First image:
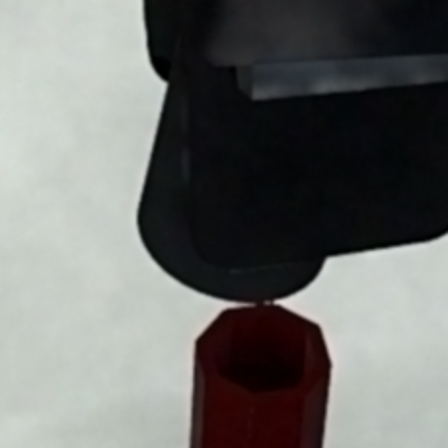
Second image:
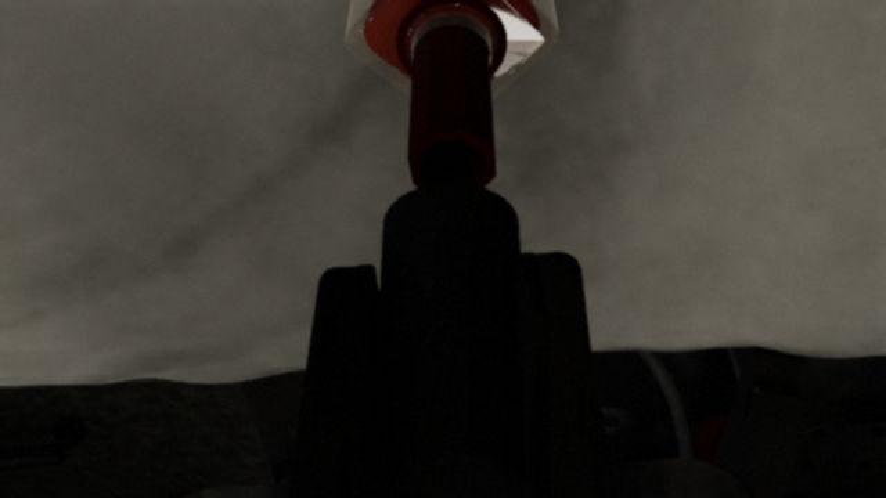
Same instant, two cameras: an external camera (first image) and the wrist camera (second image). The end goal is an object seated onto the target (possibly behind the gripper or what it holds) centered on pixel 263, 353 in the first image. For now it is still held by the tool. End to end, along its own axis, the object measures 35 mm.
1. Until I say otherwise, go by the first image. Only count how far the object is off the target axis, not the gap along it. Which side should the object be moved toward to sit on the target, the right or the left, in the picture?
right
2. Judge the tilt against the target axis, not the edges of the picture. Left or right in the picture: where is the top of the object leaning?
Right
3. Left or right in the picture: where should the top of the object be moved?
Left
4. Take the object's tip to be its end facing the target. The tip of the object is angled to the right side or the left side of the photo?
It is angled to the left side.
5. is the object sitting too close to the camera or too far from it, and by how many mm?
too close to the camera, 0.7 mm
